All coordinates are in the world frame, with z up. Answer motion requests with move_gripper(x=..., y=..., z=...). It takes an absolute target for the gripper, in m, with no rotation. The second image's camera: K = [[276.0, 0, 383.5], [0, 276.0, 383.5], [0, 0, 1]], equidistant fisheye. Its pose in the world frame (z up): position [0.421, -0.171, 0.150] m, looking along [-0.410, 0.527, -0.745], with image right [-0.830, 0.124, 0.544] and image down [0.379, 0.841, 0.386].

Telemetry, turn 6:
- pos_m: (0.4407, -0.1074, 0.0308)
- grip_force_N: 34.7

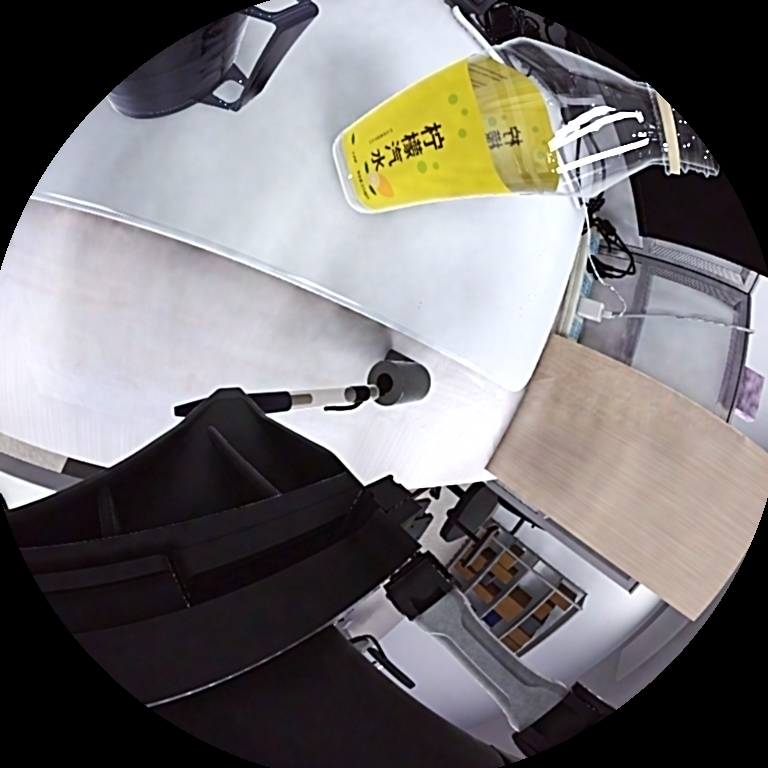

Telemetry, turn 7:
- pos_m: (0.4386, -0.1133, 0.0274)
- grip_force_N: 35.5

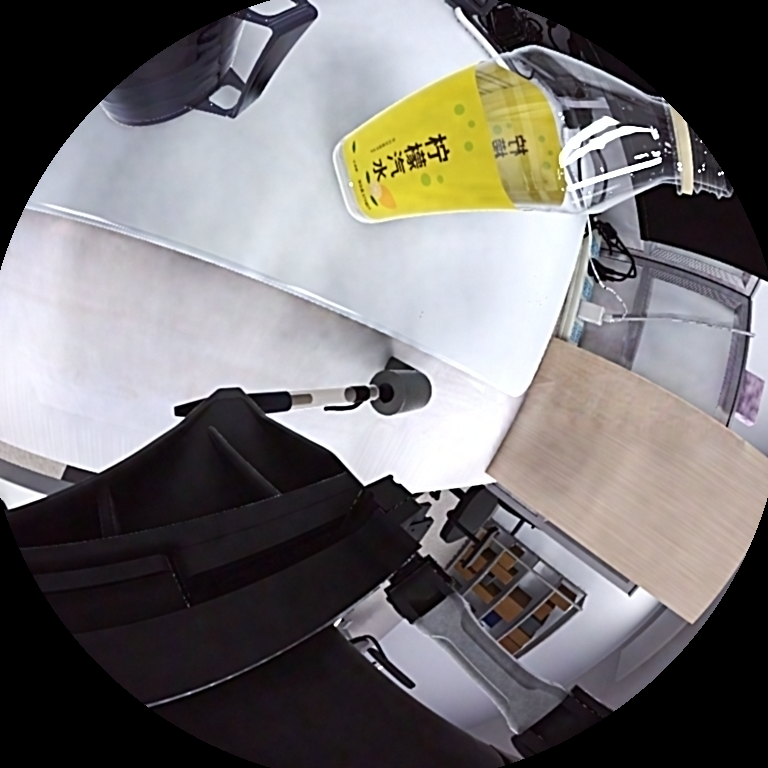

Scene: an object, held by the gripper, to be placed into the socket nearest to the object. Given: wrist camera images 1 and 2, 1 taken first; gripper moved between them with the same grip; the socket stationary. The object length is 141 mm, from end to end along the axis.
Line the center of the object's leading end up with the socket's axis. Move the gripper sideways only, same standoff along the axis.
move_gripper(x=0.4379, y=-0.1127, z=0.0303)
